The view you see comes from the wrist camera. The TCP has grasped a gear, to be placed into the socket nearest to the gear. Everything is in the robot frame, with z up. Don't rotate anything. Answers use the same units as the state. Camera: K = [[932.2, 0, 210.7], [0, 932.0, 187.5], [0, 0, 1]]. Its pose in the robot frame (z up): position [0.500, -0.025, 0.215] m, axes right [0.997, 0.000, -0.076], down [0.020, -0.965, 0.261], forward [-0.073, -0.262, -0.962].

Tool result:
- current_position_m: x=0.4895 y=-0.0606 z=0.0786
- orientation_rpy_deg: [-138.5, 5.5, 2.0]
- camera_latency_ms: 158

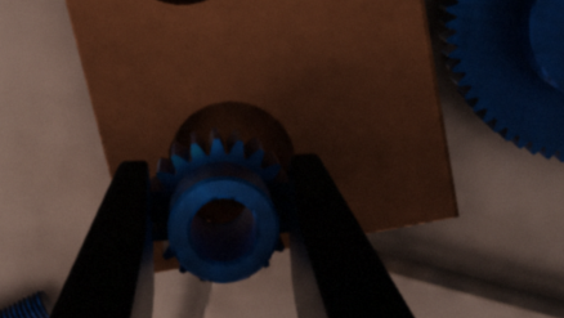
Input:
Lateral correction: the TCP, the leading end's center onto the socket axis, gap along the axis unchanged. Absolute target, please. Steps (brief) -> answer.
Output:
Now at x=0.4895 y=-0.0606 z=0.0786
Move by x=0.0003 y=-0.0027 z=0.0000
x: 0.4895 + 0.0003 = 0.4898
y: -0.0606 - 0.0027 = -0.0633
z: 0.0786 + 0.0000 = 0.0786
So: x=0.4898 y=-0.0633 z=0.0786
